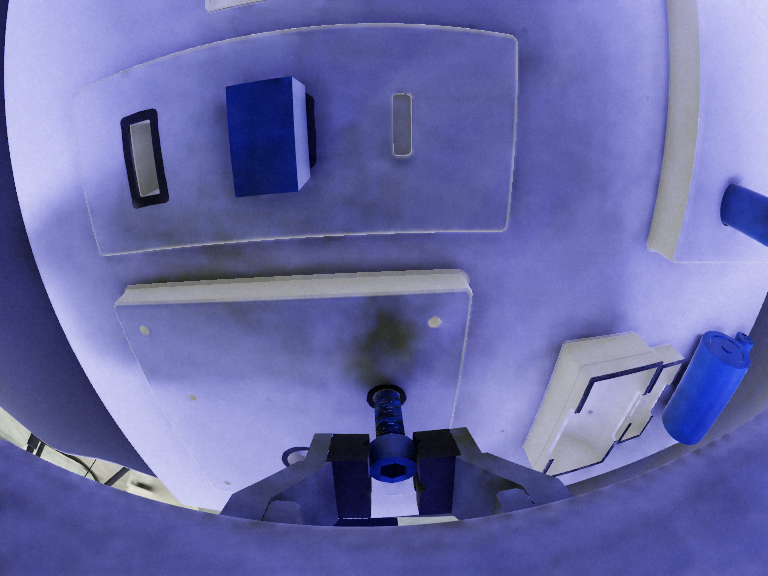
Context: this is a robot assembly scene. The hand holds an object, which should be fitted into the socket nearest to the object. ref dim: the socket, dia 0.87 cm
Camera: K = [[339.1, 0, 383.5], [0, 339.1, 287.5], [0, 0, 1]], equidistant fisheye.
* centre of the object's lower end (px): x=386, y=397
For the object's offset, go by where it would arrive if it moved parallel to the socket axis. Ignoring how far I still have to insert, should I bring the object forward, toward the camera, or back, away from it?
I should bring it back.
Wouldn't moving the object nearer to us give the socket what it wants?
No
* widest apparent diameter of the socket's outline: 27 px
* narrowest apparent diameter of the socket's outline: 18 px
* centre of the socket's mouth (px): x=386, y=398
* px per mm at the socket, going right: 3.1
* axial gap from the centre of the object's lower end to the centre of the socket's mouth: 1.6 mm
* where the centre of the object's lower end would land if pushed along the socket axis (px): x=386, y=394
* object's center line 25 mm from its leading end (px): x=392, y=461
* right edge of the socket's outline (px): x=400, y=396
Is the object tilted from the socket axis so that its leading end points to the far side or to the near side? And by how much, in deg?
far side, 2°
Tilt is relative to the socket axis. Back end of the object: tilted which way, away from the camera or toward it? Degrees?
Toward the camera, 2°
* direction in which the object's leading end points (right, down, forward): [-0.05, -0.43, 0.90]
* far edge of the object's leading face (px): x=387, y=406
